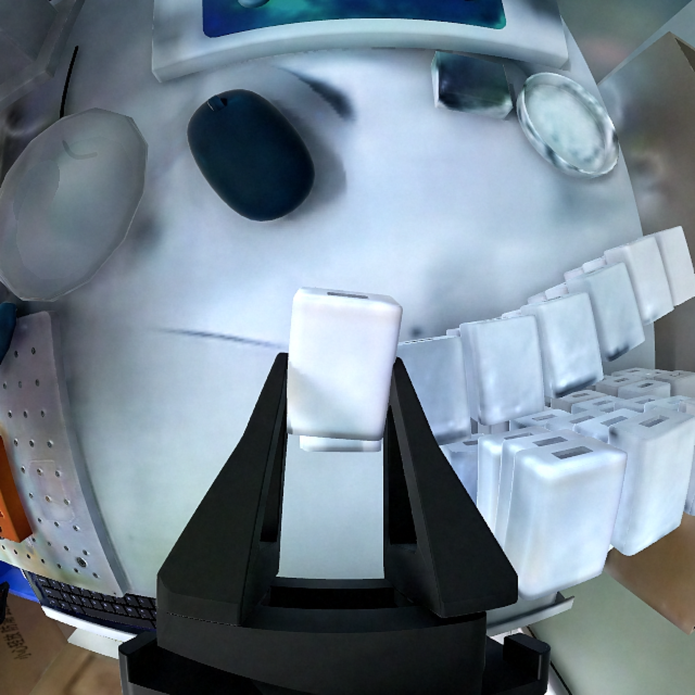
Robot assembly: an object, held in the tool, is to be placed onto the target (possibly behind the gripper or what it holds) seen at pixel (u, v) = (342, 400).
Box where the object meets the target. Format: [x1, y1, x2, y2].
[160, 160, 550, 550]
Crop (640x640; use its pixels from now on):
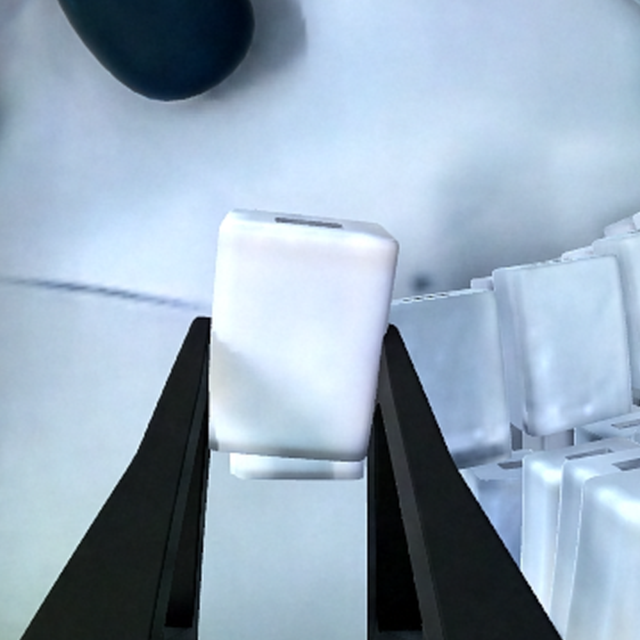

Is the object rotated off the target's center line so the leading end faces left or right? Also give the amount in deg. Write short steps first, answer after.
Leading end at (295, 315)
20 mm back along its center line: (297, 349)
If it were straight, that would be at (295, 322)
The difference has a component of 1.9 px right
At about 5.26 px/mm, that's 1.9 / 5.26 = 0.4 mm
Its rear end leans asin(0.4 / 20) = 1° that way, so its leading end points left
Answer: 1° left

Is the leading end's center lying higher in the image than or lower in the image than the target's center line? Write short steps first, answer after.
Leading end at (295, 315), target at (299, 395)
Gap along the axis ≈ 12.8 mm
Pushed straight on, it lands at (295, 312)
Its miss has a component of 83.2 px up in the image
Scale that way ≈ 4.01 px/mm
Offset = 83.2 / 4.01 = 20.7 mm
Answer: higher

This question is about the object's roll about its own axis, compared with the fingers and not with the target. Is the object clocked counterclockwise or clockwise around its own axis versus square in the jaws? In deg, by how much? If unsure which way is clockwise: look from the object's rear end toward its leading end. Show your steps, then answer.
Across its leading end, its midline runs from (222, 308) to (367, 322)
Square in the fingers, that would run from (222, 312) to (367, 318)
So it's rolled about 3° clockwise
Answer: 3° clockwise

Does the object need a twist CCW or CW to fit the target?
It needs a 6° twist CCW.

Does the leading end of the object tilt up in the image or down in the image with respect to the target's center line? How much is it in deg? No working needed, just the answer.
16° up

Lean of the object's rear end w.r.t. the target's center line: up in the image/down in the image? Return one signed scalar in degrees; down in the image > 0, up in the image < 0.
+16
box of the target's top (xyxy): [234, 303, 362, 480]
